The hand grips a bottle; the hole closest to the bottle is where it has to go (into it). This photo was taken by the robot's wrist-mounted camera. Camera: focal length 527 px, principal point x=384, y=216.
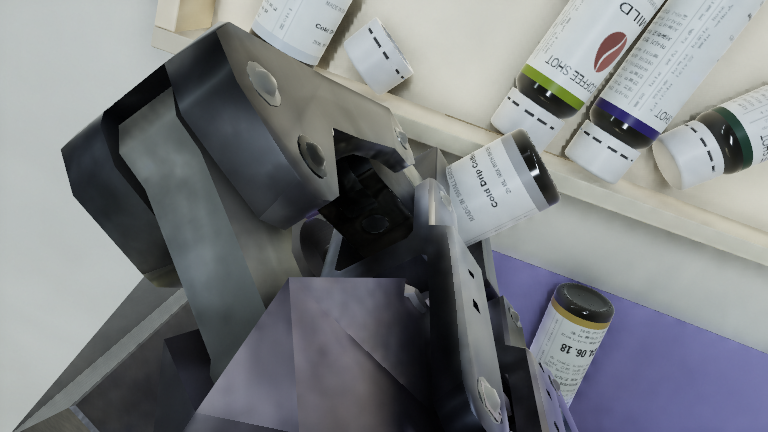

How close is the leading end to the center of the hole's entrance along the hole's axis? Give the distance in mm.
1.3 mm
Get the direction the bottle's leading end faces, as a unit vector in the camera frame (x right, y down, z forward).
[-0.84, 0.45, 0.31]
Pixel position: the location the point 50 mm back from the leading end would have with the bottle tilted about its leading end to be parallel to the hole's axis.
x=474, y=200
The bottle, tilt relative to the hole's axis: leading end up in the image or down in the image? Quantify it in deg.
0°
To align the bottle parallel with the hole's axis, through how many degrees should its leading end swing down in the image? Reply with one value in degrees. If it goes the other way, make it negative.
0
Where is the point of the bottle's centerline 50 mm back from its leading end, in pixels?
x=478, y=195
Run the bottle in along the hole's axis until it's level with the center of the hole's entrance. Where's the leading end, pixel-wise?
x=335, y=269
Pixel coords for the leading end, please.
x=338, y=268
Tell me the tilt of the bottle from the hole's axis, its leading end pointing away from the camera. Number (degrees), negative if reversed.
-8
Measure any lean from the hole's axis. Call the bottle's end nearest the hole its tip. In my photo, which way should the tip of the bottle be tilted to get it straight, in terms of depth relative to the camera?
Away from the camera
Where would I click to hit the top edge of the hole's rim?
x=309, y=218
